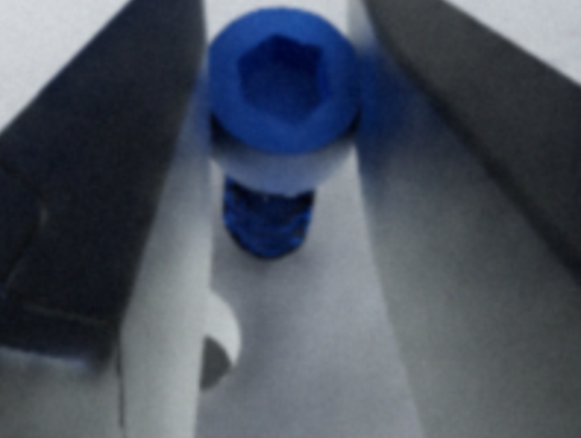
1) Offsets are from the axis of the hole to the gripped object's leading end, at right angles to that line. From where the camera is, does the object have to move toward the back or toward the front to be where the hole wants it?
front

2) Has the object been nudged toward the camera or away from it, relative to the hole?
Away from it

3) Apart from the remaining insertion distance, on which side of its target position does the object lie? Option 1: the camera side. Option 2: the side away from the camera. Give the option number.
2

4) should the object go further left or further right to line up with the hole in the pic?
further left

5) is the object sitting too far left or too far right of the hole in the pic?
too far right

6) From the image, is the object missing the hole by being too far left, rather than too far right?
No
